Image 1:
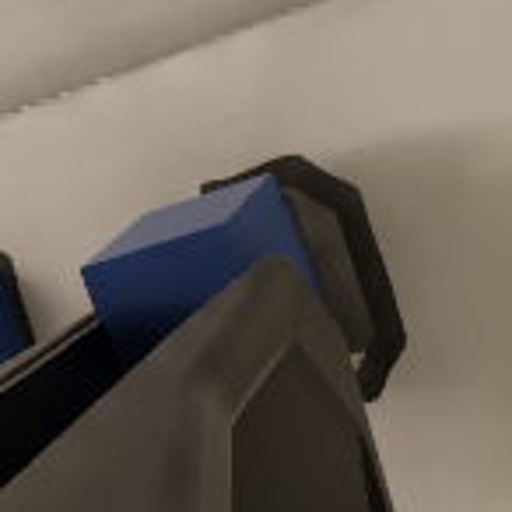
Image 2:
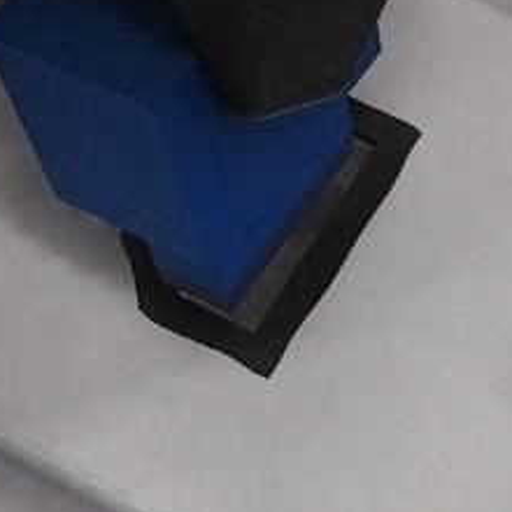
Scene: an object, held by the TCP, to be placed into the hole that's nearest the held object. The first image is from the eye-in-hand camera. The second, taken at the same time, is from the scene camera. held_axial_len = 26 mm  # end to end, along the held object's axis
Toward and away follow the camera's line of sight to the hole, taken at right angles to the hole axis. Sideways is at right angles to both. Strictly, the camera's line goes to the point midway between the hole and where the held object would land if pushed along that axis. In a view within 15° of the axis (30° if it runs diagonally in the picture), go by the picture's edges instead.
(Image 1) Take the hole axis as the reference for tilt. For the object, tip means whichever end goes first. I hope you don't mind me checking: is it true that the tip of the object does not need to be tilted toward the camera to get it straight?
No
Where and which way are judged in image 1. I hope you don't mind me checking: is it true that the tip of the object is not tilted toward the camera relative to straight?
Yes
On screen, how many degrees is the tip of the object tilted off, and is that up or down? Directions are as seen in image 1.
8°, up
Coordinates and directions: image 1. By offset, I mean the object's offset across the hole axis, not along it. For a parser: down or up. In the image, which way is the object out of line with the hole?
up
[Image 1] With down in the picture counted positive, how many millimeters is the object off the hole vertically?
-2 mm
